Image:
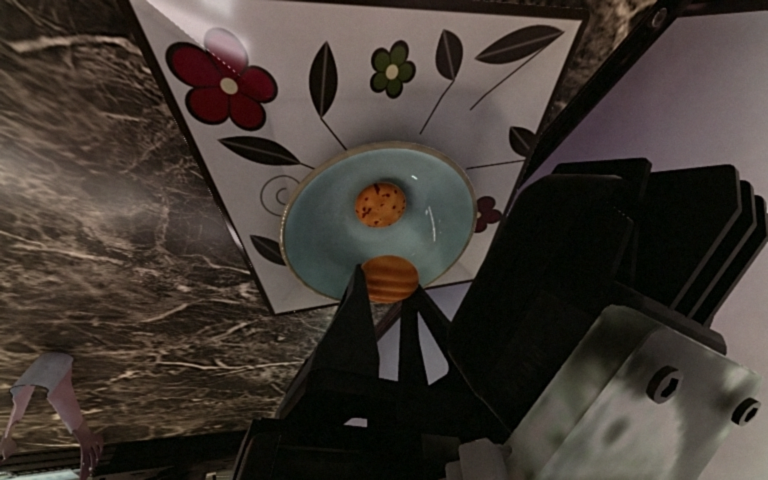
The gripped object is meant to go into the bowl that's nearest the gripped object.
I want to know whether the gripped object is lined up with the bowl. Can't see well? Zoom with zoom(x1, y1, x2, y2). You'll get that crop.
zoom(180, 100, 500, 420)
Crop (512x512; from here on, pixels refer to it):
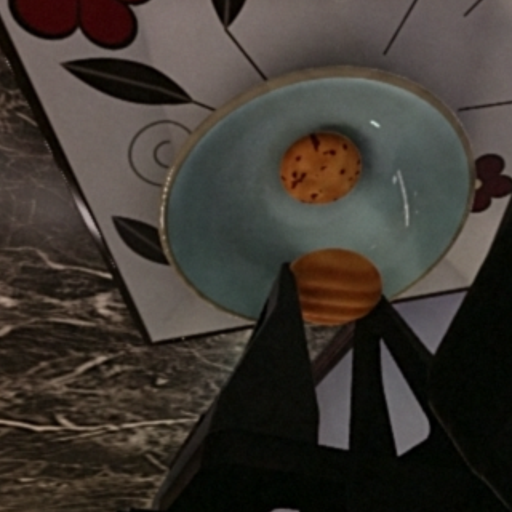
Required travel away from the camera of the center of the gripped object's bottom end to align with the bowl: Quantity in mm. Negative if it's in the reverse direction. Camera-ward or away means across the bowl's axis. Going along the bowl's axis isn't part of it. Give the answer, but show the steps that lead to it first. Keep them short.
Leading end at (331, 282), bowl at (327, 230)
Gap along the axis ≈ 12.0 mm
Pushed straight in, it lands at (325, 262)
Its miss has a component of 29.5 px away from the camera
Scale that way ≈ 1.73 px/mm
Offset = 29.5 / 1.73 = 17.1 mm
Answer: -17.1
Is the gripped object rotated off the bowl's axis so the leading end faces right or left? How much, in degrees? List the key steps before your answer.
Leading end at (331, 282)
10 mm back along its center line: (332, 302)
If it were straight, that would be at (338, 301)
The difference has a component of 5.0 px left
At about 2.62 px/mm, that's 5.0 / 2.62 = 1.9 mm
Its back end leans asin(1.9 / 10) = 11° that way, so its leading end points right
Answer: 11° right
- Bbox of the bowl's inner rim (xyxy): [166, 78, 466, 323]
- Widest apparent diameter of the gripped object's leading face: 98 px
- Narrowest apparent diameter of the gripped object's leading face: 67 px
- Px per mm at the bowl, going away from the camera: 1.9
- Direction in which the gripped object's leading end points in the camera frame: [-0.03, -0.62, 0.78]
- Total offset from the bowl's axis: 17.8 mm
